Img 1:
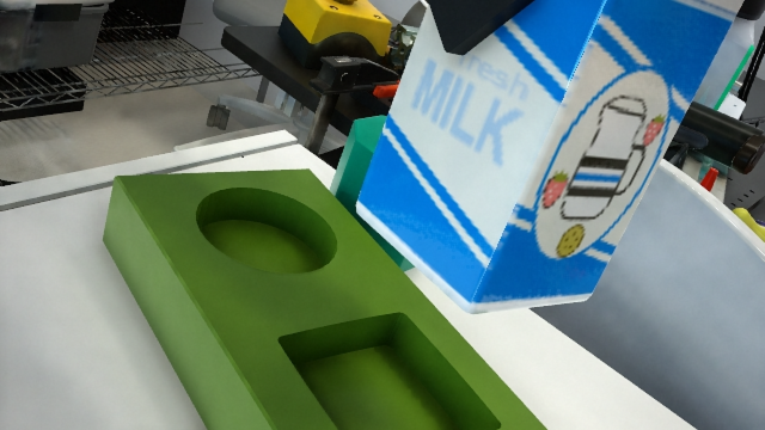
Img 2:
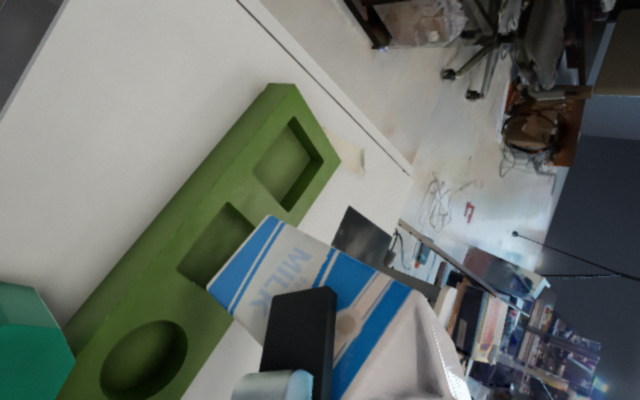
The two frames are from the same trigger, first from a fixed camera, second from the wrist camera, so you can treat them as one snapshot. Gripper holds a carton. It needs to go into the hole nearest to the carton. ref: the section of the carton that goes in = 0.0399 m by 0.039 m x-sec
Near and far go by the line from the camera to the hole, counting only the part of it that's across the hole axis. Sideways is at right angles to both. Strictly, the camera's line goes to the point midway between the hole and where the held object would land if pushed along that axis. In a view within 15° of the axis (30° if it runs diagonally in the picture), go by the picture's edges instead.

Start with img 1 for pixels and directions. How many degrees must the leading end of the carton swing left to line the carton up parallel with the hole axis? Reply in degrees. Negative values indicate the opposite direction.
2
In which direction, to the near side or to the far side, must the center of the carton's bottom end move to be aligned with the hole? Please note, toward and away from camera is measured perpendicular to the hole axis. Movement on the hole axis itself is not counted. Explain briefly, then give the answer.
Img 1: leading end at (469, 258), hole at (389, 381)
Img 2: leading end at (262, 271), hole at (226, 253)
Let g be the gap along the axis, d the offset away from img 1's camera, and s the offset to the right in img 1
s ≈ 4.0 mm
In img 1 it looks 30.7 mm out along the axis: 0.77 g + 0.64 d - 0.01 s = 30.7
In img 2 it looks 17.3 mm out along the axis: 0.64 g - 0.68 d - 0.36 s = 17.3
Solving: g = 35.3 mm, d = 5.6 mm
Final answer: Near side
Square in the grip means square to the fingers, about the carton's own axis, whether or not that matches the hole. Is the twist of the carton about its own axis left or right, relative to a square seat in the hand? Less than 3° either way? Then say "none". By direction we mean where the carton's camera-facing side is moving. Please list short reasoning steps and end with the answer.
Across its leading end, its midline runs from (415, 213) to (532, 311)
Square in the fingers, that would run from (413, 213) to (534, 310)
So it's rolled about 2° left
Final answer: none
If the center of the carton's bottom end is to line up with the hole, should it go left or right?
Left
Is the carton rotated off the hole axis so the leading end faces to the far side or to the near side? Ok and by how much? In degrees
Near side, 7°
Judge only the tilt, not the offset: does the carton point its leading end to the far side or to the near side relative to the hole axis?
Near side
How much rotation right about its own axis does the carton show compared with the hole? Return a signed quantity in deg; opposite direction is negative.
-2
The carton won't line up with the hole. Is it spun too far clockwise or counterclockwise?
It's spun 2° too far clockwise.
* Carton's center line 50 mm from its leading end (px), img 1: (566, 34)
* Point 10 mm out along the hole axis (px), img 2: (237, 260)
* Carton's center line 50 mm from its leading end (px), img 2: (338, 327)
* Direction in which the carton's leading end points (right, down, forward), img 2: [-0.64, -0.25, 0.72]
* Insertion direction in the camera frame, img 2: [-0.73, -0.22, 0.65]
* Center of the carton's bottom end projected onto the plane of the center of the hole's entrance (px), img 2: (218, 247)
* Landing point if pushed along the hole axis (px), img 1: (411, 375)
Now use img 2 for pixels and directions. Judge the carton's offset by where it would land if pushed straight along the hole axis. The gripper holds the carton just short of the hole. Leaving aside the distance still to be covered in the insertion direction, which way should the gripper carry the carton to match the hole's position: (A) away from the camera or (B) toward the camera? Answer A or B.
A
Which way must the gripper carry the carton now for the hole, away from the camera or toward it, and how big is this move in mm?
Away from the camera, 6.9 mm.
